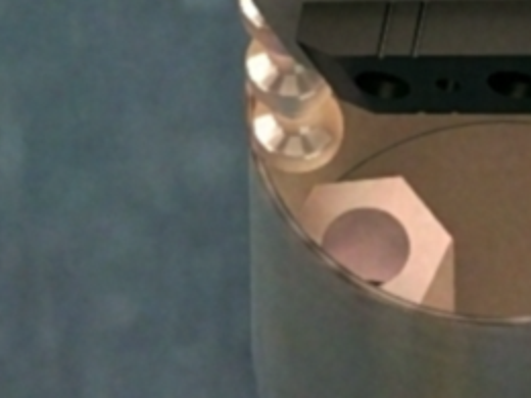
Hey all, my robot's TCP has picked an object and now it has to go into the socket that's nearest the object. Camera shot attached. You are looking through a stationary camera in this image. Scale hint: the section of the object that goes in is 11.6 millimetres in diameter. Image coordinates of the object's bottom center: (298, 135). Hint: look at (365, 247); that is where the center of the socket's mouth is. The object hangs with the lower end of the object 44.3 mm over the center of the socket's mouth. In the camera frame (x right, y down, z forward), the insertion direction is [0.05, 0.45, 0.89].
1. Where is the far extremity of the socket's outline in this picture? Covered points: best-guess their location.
(362, 207)

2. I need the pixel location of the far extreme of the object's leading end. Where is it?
(295, 95)

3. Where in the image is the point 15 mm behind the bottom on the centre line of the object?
(293, 79)

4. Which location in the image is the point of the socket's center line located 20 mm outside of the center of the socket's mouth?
(361, 182)

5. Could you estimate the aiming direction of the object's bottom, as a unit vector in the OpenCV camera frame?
[0.04, 0.45, 0.89]

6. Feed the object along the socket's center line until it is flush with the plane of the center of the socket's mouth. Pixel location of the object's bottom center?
(311, 283)

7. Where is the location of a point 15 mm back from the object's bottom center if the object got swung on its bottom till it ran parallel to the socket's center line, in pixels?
(292, 79)

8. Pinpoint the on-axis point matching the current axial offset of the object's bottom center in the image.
(356, 96)

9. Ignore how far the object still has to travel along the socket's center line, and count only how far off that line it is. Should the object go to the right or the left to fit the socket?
It should go to the right.

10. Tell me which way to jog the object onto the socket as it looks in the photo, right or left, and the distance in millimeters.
Right, 7.8 millimeters

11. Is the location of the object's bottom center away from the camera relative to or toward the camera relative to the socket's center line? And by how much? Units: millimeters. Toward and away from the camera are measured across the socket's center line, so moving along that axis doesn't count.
Toward, 4.9 mm

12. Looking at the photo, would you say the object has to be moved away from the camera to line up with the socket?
Yes
